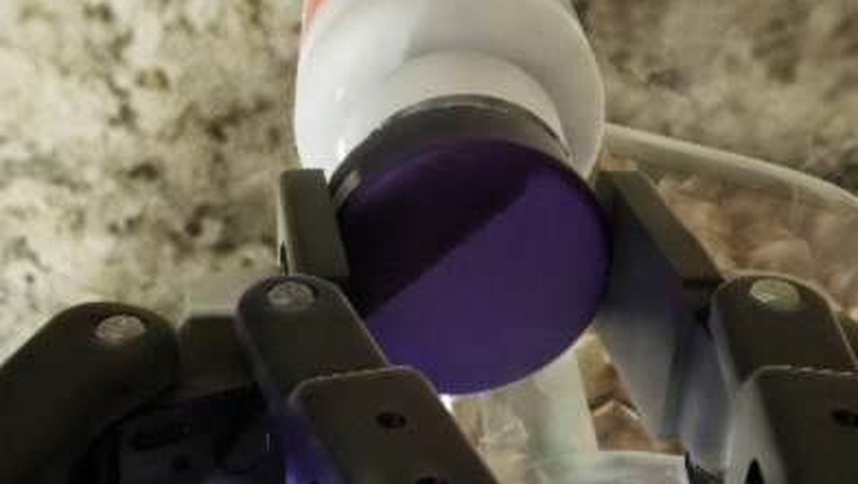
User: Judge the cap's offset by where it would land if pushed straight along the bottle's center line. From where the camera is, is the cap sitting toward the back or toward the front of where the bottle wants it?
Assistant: back

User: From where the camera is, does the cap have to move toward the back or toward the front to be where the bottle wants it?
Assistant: front

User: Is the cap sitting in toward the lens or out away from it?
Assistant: out

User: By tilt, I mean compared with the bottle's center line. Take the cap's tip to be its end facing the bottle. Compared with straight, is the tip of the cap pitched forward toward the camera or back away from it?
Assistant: The tip is pitched back away from the camera.

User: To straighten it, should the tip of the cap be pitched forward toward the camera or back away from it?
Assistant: The tip should be pitched forward toward the camera.

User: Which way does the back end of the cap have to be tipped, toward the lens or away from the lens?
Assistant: Away from the lens

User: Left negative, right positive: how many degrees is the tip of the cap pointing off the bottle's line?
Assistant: -8°

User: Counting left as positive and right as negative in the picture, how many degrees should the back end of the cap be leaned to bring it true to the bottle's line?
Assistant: 8°

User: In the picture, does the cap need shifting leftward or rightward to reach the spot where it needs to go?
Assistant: It needs shifting rightward.
